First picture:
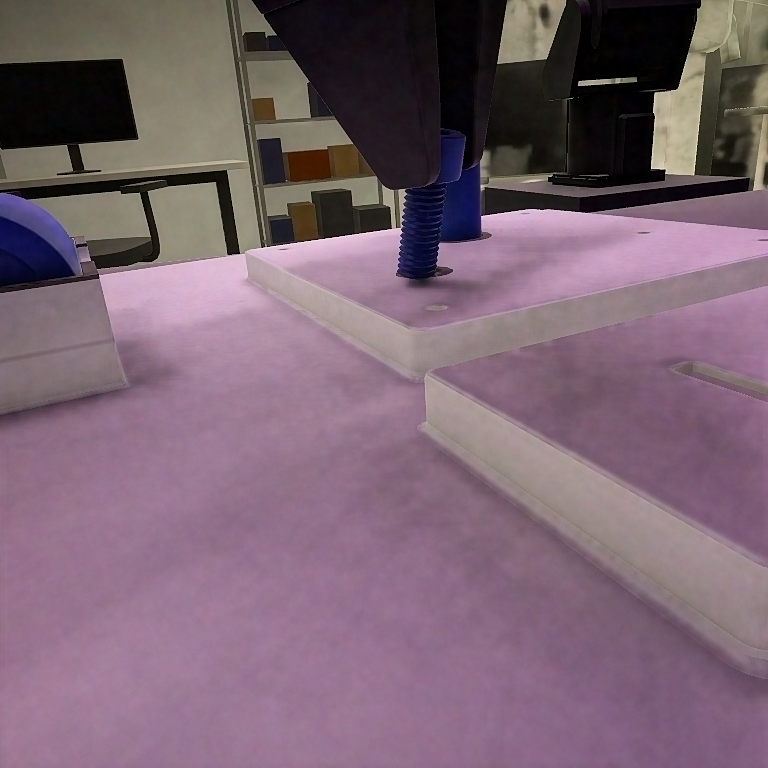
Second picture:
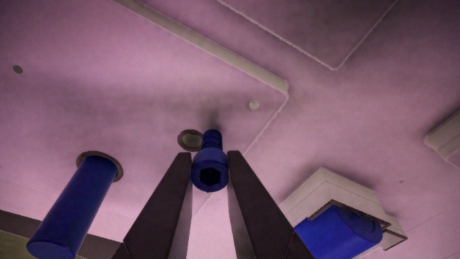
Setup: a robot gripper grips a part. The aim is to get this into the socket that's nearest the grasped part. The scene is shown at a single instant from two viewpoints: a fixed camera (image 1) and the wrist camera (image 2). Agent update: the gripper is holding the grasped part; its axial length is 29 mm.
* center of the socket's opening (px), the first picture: (424,271)
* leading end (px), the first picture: (416,273)
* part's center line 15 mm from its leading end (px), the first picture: (424,202)
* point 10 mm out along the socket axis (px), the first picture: (422,227)
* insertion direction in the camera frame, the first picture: [0.07, 0.93, 0.37]
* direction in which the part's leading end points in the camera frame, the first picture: [-0.09, 0.86, 0.51]
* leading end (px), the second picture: (212,137)
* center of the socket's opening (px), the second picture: (192,141)
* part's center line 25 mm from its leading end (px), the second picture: (209,170)
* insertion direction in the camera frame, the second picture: [0.02, -0.60, 0.80]
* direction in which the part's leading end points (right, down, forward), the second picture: [-0.02, -0.42, 0.91]
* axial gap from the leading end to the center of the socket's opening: 2 mm
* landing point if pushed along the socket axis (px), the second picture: (212,134)
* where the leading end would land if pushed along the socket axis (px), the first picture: (416,281)
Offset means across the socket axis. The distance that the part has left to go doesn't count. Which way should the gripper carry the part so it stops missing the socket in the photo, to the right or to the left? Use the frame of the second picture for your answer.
It should carry it to the left.
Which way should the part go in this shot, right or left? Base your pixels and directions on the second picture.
It should go left.
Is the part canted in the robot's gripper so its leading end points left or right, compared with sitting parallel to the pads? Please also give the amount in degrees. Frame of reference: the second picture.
right, 4°
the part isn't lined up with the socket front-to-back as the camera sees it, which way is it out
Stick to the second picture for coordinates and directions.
forward, toward the camera
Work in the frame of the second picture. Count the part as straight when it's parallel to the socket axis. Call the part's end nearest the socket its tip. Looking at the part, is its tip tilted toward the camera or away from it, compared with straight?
away
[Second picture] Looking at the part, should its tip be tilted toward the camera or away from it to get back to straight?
toward
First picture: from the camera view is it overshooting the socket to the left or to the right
to the left
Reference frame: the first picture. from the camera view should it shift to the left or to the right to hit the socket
to the right
